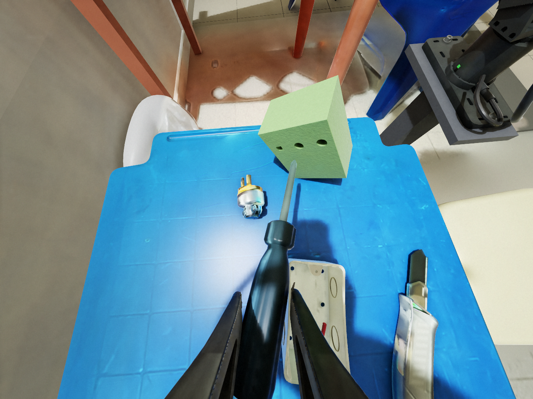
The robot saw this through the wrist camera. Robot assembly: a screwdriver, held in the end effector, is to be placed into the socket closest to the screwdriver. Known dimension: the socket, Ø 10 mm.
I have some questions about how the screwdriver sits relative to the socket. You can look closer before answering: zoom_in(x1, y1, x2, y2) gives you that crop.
zoom_in(270, 120, 370, 220)
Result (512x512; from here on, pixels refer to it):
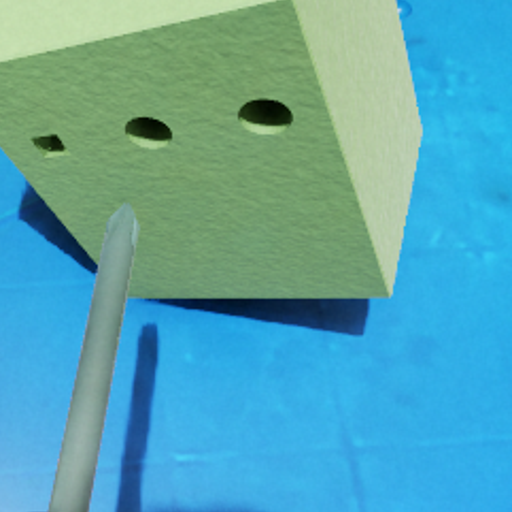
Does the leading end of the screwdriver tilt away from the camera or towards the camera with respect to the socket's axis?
away
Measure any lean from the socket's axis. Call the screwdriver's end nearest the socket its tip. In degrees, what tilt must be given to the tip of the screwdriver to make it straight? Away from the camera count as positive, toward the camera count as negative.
-14°
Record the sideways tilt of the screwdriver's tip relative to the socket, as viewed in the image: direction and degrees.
Left, 4°
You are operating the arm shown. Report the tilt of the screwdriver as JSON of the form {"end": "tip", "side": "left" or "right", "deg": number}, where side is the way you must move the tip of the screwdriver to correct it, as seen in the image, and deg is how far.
{"end": "tip", "side": "right", "deg": 4}
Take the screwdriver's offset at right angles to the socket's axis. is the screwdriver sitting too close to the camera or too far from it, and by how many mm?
too close to the camera, 7 mm
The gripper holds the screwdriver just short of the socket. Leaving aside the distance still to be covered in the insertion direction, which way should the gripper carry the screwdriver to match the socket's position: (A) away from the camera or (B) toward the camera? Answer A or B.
A
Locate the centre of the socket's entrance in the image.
(148, 133)
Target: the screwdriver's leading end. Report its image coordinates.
(127, 205)
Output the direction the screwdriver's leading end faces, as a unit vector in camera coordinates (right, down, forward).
[0.23, -0.84, 0.49]
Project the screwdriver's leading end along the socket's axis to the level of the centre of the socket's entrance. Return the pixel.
(155, 111)
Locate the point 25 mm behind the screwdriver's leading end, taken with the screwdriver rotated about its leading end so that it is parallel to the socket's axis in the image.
(92, 322)
